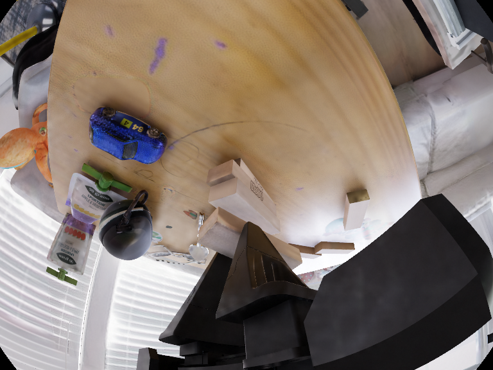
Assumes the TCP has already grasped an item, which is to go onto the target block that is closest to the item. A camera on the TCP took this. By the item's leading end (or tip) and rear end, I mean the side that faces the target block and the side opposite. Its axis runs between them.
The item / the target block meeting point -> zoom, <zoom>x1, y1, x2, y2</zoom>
<zoom>160, 140, 300, 280</zoom>
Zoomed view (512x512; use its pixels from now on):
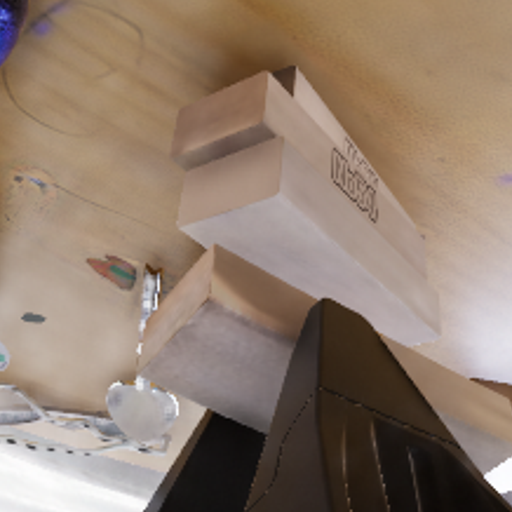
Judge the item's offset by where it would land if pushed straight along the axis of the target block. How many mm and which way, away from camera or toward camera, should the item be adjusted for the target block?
11.4 mm away from the camera.
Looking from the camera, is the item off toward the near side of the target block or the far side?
Near side
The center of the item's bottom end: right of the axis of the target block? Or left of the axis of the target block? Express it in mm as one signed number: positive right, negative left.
3.7
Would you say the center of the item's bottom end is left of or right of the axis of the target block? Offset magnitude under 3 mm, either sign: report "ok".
Right
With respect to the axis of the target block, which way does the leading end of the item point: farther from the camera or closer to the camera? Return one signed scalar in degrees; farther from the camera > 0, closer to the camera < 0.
20
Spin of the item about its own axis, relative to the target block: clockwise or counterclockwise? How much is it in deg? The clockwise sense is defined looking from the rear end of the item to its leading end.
Counterclockwise, 20°
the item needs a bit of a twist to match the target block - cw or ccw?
cw
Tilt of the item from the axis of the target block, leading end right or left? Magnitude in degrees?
Left, 4°
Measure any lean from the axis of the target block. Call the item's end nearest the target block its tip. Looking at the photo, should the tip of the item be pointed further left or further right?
It should be pointed further right.
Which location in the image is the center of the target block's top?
(325, 292)
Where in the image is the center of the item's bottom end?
(340, 365)
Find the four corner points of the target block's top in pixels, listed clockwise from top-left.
(172, 227), (279, 192), (443, 339), (356, 358)
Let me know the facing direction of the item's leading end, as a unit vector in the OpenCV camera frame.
[-0.04, -0.54, 0.84]
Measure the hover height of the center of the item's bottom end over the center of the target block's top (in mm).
22.4 mm
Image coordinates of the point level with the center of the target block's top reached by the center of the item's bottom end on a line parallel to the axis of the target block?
(342, 268)
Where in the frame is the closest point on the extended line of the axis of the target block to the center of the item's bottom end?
(322, 384)
